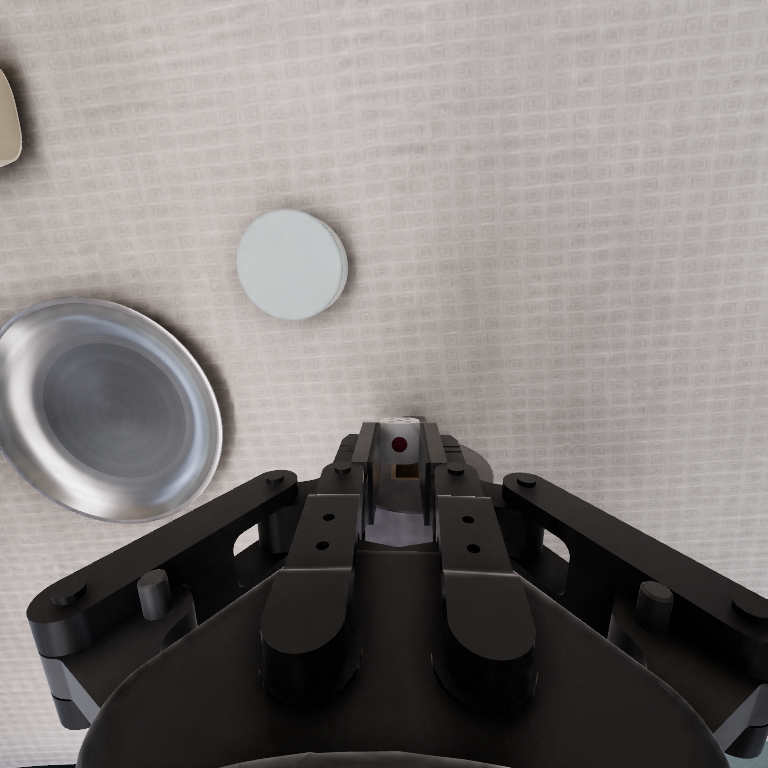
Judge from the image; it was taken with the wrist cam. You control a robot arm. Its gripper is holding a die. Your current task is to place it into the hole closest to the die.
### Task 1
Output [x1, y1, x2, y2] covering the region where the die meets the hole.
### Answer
[300, 390, 440, 530]
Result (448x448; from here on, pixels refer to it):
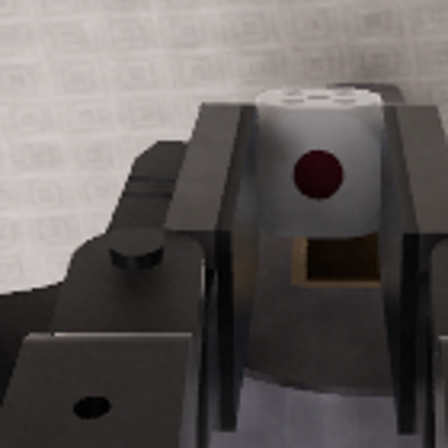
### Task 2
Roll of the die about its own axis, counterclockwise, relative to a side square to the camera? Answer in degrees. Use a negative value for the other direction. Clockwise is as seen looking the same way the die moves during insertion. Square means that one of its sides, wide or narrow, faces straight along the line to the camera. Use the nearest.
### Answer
-1
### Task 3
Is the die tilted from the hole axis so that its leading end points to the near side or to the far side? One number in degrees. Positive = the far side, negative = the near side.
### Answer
-12
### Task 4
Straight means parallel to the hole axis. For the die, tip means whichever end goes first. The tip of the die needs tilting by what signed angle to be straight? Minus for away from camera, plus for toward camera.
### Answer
-12°
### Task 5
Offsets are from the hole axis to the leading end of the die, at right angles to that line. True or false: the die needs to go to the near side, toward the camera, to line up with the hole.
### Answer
False
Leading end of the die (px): [319, 222]
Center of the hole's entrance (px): [371, 247]
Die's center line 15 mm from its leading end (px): [318, 108]
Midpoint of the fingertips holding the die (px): [319, 200]
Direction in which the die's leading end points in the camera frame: [0.01, 1.00, 0.08]
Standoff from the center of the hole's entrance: 8.1 mm
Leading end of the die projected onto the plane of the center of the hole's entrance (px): [320, 278]
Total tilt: 12°
